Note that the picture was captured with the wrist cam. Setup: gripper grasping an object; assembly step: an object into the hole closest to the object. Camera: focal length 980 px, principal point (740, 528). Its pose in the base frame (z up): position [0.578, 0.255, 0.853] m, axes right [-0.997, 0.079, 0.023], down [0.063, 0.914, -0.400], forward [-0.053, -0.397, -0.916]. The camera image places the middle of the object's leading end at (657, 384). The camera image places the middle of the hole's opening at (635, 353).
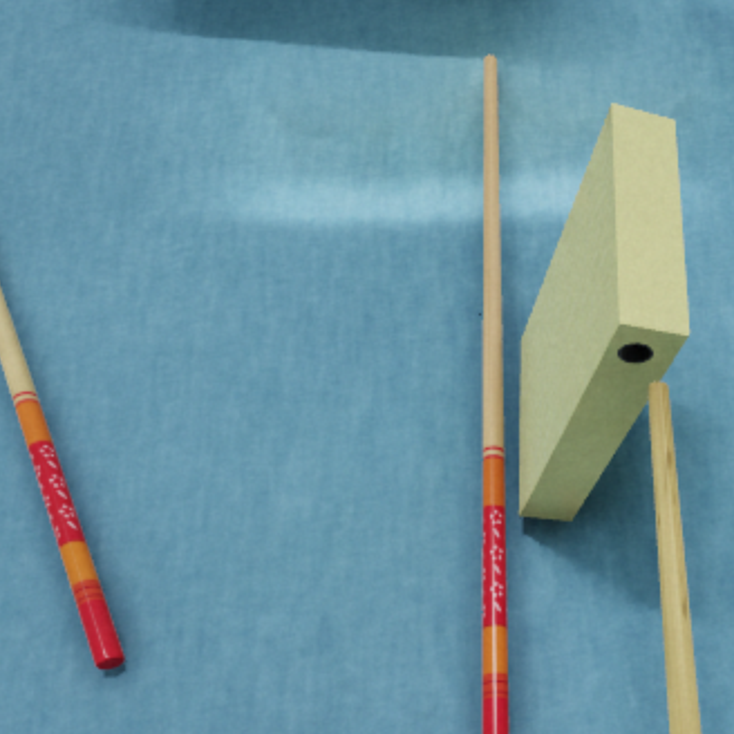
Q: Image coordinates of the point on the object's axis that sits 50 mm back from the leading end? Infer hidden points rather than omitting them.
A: (678, 644)
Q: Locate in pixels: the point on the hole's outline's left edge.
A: (620, 353)
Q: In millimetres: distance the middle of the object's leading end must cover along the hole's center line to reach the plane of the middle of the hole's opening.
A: 7.1 mm
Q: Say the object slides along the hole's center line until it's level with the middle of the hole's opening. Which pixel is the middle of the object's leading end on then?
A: (656, 352)
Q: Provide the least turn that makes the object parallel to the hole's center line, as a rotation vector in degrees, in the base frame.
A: [10, 0, -1]
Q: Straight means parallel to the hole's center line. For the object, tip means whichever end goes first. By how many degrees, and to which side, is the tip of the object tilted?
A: 2° to the left
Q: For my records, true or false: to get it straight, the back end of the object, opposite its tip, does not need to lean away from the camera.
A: True
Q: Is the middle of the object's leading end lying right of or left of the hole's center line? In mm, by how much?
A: right, 4.0 mm
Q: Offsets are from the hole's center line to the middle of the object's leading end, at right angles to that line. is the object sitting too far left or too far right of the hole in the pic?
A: too far right
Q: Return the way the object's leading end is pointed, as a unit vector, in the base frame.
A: [0.02, -0.98, 0.18]
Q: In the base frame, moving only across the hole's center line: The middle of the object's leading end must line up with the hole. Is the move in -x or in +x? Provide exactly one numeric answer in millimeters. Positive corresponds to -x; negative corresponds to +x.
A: -4.0
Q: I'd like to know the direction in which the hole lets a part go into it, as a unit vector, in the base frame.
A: [0.00, -1.00, 0.00]
